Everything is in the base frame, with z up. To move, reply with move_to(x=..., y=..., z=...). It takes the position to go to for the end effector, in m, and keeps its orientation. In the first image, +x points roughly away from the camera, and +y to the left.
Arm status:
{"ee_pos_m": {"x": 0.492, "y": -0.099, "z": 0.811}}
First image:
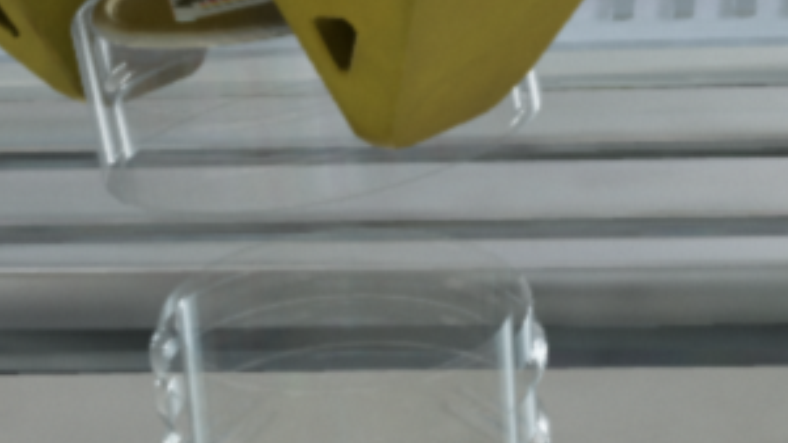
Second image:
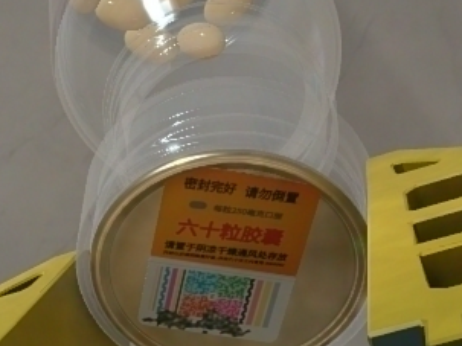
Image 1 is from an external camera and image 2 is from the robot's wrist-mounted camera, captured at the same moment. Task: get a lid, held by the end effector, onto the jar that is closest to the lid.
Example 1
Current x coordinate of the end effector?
0.492 m
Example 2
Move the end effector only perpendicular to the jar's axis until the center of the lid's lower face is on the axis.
move_to(x=0.490, y=-0.099, z=0.811)
